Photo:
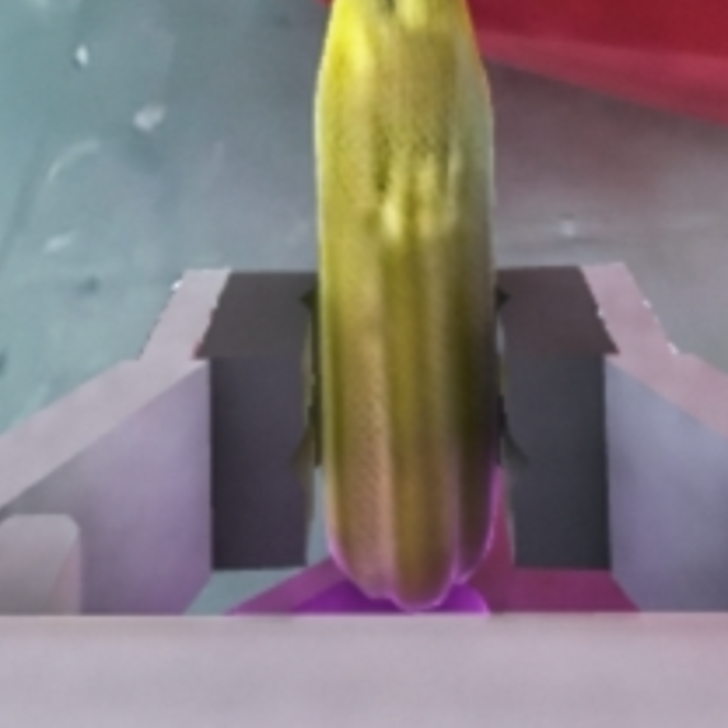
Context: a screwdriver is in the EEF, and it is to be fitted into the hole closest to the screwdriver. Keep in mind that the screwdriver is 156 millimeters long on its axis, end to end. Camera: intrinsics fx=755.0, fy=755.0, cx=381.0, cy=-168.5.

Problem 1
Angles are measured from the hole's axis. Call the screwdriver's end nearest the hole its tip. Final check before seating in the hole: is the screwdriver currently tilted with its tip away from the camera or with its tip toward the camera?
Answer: It is tilted with its tip 21.5° away from the camera.
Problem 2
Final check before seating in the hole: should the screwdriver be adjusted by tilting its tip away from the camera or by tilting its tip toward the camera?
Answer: It should be adjusted by tilting its tip 21.5° toward the camera.
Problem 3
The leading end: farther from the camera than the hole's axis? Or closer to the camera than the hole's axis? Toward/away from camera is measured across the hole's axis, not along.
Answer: farther
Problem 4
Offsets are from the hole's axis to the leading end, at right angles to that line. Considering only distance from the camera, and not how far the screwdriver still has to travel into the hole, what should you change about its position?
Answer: Move it closer to the camera
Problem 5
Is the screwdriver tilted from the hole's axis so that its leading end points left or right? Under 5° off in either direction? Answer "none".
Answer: none
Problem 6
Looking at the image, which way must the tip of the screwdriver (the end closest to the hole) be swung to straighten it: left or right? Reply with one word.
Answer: right
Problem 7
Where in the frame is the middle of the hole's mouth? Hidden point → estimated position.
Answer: (378, 637)
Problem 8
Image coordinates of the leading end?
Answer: (409, 546)
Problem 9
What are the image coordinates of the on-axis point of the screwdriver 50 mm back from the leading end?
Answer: (396, 63)
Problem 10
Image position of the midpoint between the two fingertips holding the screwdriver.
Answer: (405, 326)
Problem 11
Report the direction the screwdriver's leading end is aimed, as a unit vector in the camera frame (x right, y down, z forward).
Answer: [0.03, 1.00, 0.01]
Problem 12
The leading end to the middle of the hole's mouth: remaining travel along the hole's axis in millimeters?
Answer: 4 mm
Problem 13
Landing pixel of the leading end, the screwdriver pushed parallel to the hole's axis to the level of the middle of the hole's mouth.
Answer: (413, 593)
